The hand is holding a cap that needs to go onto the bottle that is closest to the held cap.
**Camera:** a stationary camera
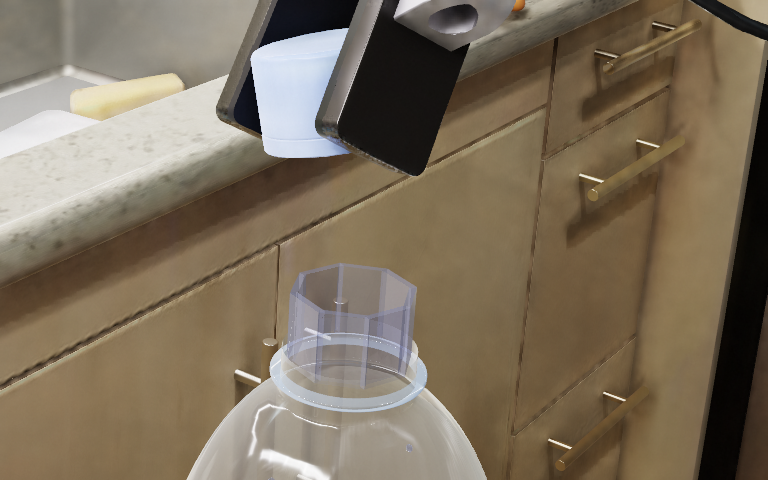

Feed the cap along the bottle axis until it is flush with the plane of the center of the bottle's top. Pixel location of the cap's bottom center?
x=335, y=277
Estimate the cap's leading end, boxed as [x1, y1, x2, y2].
[264, 119, 423, 158]
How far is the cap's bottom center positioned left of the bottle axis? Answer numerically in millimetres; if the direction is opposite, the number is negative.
3.7
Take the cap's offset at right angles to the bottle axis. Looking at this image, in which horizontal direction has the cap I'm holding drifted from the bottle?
To the left.
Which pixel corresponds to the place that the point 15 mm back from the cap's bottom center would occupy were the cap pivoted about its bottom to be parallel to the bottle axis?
x=349, y=61
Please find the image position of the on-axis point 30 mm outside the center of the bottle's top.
x=364, y=142
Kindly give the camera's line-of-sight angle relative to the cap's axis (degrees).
79°
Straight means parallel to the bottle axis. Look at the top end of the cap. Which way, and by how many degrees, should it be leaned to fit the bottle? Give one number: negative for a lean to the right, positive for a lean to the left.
-12°
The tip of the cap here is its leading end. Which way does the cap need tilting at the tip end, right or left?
Left
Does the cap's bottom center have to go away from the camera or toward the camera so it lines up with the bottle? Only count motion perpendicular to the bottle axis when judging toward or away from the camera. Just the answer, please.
toward
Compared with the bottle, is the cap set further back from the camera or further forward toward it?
Further back
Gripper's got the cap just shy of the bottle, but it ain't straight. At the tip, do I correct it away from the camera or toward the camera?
Away
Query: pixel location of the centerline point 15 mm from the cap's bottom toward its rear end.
x=331, y=59
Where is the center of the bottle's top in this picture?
x=354, y=289
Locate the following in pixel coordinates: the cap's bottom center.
x=344, y=138
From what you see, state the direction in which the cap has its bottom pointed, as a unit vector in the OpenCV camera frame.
[0.15, 0.96, 0.25]
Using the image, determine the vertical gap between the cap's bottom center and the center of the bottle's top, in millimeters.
28.7 mm
